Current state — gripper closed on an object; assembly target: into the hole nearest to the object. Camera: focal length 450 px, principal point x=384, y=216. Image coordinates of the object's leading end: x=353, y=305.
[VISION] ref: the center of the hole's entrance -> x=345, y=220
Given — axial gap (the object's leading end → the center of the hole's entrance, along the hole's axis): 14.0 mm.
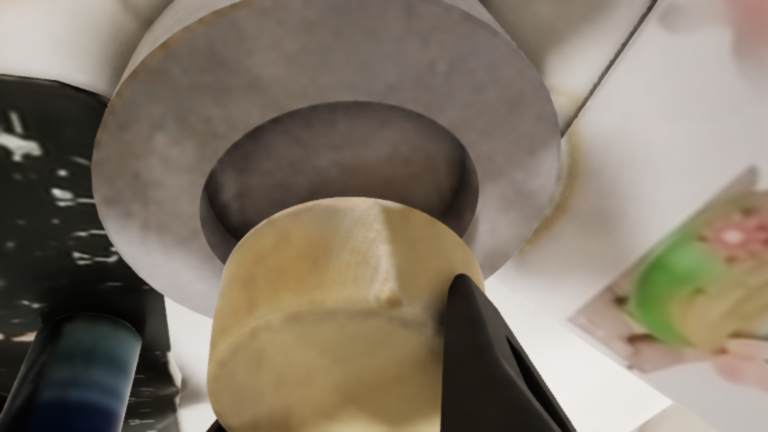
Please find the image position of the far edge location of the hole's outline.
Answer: x=356, y=298
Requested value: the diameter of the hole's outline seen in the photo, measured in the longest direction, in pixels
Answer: 281
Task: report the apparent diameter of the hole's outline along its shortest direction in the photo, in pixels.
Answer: 197
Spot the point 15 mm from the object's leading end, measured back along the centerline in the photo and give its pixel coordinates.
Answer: x=350, y=352
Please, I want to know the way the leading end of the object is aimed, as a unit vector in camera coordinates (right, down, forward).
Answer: [-0.01, -0.55, 0.83]
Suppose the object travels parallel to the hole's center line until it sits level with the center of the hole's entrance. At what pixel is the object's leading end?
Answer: x=347, y=262
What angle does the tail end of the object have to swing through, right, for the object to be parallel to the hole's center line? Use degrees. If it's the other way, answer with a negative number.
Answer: 8
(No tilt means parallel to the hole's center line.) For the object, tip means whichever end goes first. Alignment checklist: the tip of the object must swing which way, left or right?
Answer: left
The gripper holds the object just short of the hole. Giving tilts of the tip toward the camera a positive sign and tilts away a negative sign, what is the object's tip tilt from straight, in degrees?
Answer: -12°
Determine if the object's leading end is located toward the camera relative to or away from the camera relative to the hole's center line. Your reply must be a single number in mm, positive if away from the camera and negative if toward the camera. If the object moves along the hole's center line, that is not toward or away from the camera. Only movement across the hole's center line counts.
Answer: 16.4
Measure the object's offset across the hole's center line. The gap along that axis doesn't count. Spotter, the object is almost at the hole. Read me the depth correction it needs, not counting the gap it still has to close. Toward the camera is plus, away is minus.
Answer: +16.4 mm
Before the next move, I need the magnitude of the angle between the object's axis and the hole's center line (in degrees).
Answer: 15
